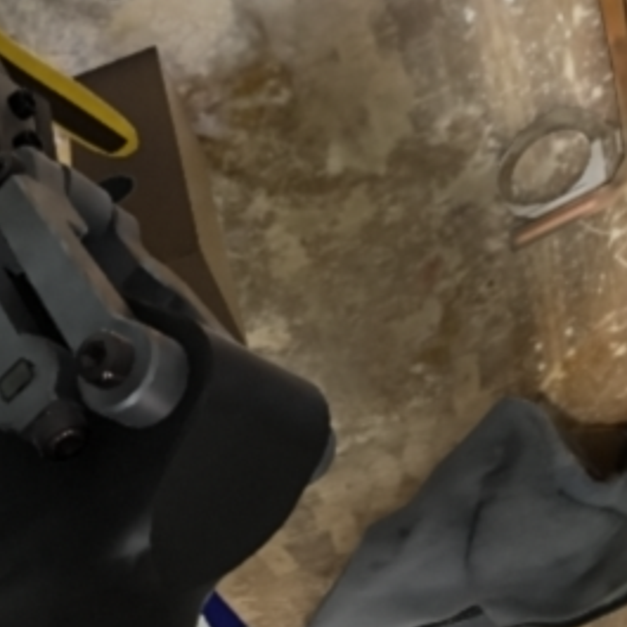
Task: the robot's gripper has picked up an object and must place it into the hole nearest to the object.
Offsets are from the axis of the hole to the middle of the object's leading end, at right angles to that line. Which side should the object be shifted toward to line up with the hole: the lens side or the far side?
the far side

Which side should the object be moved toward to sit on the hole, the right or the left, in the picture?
left

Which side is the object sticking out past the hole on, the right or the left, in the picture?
right

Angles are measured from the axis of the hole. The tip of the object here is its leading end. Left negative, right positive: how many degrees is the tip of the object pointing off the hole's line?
21°

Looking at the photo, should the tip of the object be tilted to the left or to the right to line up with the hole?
To the left.

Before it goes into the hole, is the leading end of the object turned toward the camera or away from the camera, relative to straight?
away

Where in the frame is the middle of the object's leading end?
(130, 148)

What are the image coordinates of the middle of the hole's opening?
(109, 191)

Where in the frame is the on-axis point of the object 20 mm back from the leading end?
(79, 113)

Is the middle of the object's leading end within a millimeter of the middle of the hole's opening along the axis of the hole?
no

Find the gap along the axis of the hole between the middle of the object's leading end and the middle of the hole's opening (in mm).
12.0

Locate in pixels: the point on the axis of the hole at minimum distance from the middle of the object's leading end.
(92, 157)

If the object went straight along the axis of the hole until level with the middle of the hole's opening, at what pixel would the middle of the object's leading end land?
(147, 183)
